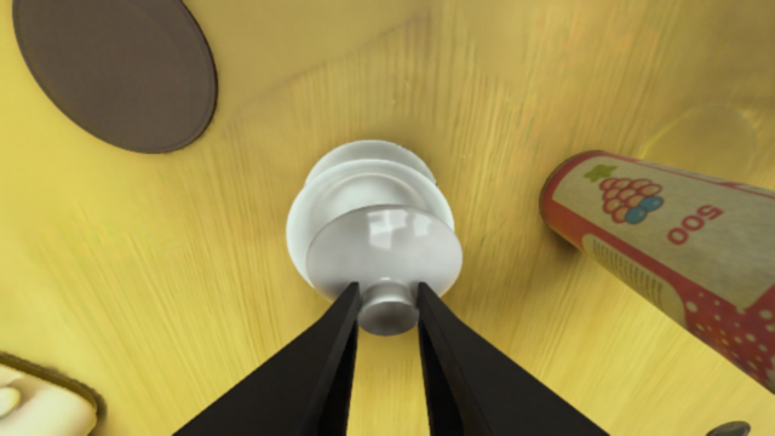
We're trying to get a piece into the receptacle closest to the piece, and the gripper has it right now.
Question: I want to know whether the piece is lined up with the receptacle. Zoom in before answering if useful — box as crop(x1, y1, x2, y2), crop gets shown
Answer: crop(230, 50, 510, 330)
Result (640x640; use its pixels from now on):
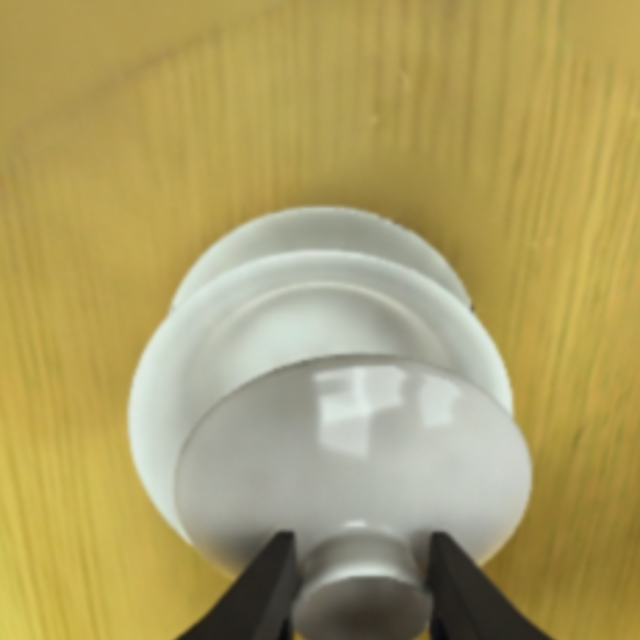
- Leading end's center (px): (354, 496)
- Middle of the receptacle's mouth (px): (323, 440)
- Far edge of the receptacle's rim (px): (331, 580)
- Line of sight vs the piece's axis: 47°
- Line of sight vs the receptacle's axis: 30°
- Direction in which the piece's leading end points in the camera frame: [-0.06, -0.59, 0.80]
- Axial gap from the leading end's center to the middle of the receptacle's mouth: 14.5 mm
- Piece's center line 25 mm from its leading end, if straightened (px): (361, 579)
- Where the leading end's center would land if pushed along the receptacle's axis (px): (351, 461)

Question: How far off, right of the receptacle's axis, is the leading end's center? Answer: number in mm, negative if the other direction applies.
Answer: +6.3

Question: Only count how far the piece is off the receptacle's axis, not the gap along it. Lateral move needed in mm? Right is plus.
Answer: -6.3 mm

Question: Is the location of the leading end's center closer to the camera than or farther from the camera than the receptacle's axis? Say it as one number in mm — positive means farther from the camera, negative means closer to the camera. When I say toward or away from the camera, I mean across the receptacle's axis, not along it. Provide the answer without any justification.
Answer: +5.8

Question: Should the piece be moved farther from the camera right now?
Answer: No

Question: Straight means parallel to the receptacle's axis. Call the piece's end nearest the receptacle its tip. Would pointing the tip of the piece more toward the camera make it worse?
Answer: Yes

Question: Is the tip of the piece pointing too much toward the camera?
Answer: Yes
